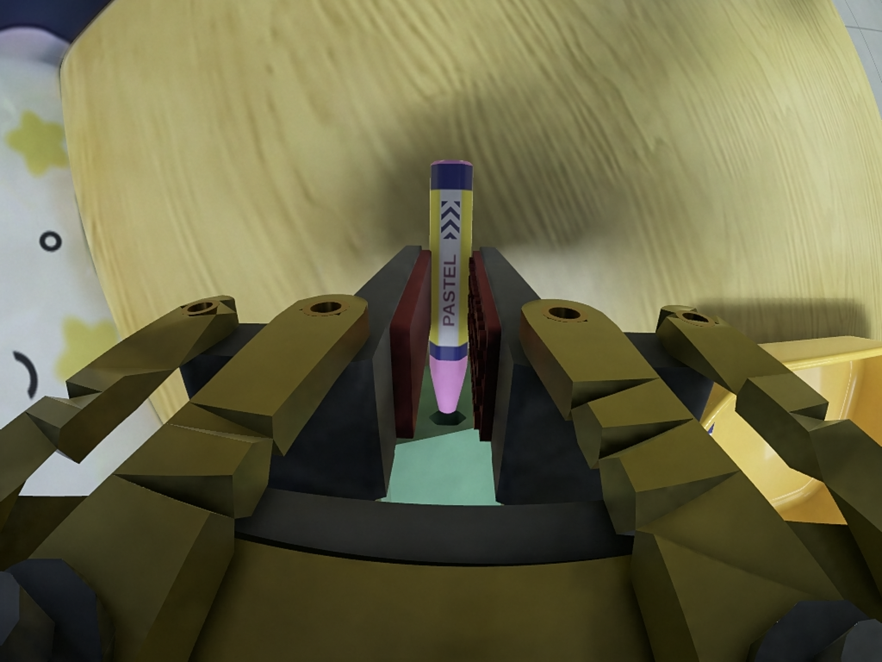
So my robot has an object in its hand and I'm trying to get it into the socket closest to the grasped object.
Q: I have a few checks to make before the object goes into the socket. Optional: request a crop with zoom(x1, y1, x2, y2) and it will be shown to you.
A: zoom(350, 270, 570, 490)
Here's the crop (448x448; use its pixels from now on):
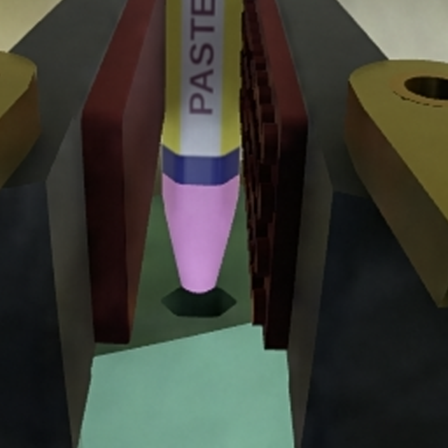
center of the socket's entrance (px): (198, 301)
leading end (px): (198, 286)
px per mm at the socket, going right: 6.1
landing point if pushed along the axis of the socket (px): (198, 309)
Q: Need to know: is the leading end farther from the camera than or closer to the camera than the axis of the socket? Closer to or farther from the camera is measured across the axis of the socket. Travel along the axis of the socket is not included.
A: closer
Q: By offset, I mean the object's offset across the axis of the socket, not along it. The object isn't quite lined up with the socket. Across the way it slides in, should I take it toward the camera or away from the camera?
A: away
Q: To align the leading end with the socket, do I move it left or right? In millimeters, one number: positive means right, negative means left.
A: 0.1
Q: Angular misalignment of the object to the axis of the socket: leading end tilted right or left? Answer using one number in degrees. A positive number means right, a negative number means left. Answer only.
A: -1
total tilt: 4°
